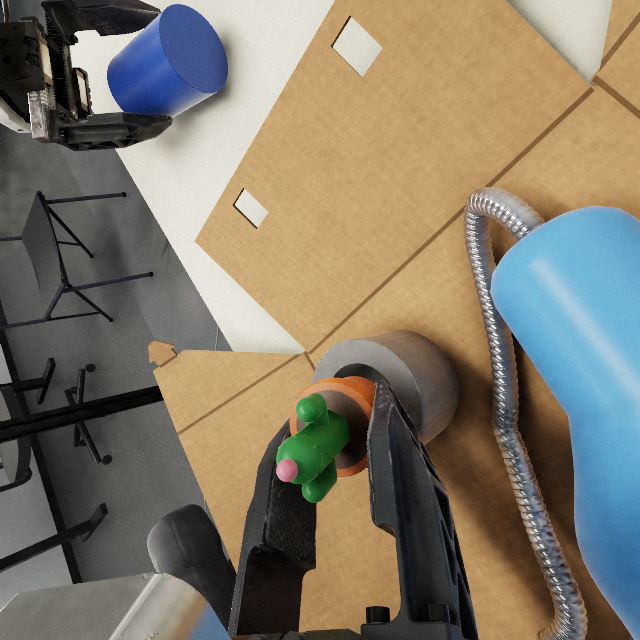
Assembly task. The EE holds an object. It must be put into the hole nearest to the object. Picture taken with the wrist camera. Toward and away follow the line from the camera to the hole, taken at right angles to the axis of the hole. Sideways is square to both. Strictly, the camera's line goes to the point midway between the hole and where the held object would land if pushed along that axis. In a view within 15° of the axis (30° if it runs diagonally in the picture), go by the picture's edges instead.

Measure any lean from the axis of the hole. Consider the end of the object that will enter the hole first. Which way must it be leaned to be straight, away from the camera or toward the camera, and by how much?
Toward the camera, 14°

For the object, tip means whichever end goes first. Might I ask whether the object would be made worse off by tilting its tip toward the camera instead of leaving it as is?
No

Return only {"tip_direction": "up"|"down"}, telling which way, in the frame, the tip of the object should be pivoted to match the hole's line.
{"tip_direction": "down"}

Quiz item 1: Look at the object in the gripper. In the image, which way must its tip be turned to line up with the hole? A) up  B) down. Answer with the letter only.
B
